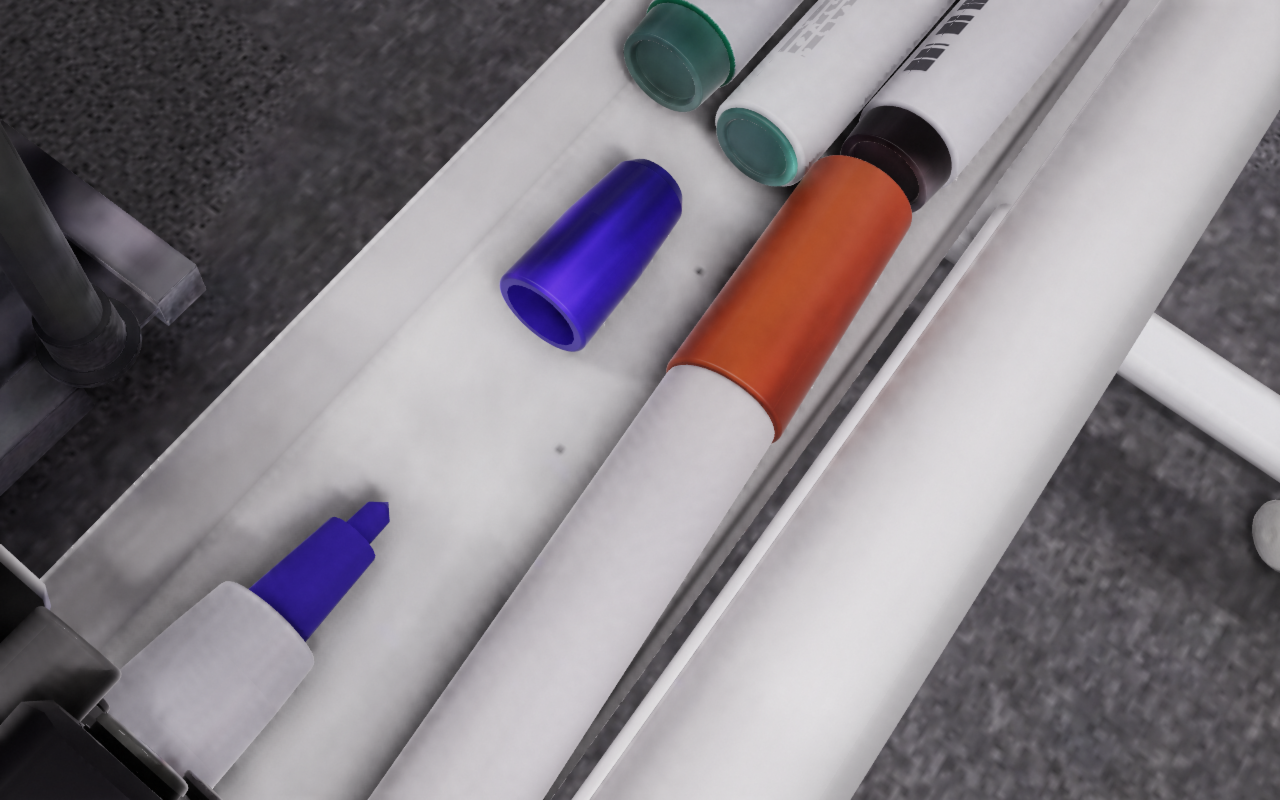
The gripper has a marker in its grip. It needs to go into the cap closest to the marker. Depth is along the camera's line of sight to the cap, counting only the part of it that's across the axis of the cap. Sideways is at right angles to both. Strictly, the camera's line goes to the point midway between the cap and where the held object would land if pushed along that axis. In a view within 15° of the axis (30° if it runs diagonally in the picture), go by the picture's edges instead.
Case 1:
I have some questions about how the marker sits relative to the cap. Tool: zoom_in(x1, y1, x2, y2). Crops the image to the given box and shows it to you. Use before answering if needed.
zoom_in(100, 200, 590, 690)
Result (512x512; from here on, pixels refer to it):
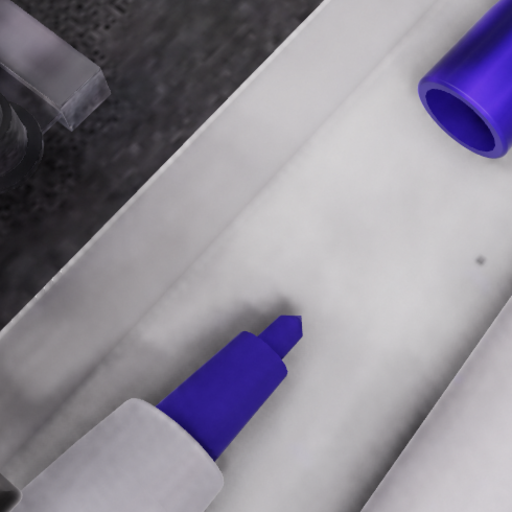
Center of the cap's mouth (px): (460, 120)
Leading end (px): (301, 315)
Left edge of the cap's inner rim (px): (426, 91)
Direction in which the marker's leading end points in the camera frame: [0.58, -0.65, 0.50]
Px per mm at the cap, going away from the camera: 2.7
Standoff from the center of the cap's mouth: 33.2 mm
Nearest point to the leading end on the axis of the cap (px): (298, 304)
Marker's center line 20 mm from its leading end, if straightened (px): (194, 437)
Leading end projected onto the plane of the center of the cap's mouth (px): (459, 134)
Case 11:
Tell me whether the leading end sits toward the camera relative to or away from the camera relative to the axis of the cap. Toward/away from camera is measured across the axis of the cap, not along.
Away
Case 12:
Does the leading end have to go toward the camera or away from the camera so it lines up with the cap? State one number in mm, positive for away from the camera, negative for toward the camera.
-4.3
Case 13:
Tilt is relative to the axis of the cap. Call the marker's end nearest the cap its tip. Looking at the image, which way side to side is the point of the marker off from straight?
Right
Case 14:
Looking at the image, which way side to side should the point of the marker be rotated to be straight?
Left
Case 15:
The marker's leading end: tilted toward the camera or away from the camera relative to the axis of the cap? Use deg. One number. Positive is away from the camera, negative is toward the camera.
8
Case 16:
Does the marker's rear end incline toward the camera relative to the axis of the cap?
Yes
